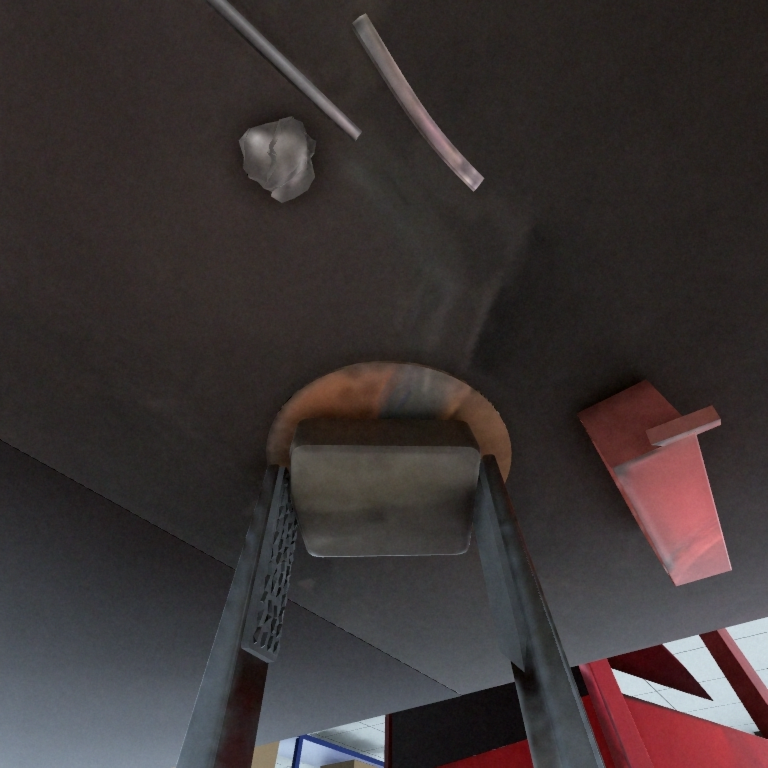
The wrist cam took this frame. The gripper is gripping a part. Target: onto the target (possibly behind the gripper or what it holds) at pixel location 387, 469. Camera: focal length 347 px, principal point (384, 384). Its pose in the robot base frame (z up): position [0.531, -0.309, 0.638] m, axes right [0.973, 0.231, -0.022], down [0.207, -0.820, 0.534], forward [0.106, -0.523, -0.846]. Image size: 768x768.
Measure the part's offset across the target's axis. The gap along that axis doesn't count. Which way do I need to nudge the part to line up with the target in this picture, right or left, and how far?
Right, 1.6 mm
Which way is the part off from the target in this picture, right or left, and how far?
Left, 1.6 mm
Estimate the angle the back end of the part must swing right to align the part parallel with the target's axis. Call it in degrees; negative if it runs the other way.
-1.7
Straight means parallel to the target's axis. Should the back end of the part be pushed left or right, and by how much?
Left, 1.7°
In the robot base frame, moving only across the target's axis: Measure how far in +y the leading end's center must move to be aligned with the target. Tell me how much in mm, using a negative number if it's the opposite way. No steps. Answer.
0.7
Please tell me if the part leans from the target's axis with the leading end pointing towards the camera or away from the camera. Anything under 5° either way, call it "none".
none
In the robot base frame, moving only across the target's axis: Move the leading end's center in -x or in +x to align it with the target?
+x
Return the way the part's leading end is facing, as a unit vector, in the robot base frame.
[-0.03, 0.01, -1.00]
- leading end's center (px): (383, 479)
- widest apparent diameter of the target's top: 245 px
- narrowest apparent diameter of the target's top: 178 px
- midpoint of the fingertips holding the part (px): (382, 479)
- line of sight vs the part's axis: 48.8°
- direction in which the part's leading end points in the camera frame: [-0.01, -0.55, 0.83]
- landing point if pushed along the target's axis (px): (383, 470)
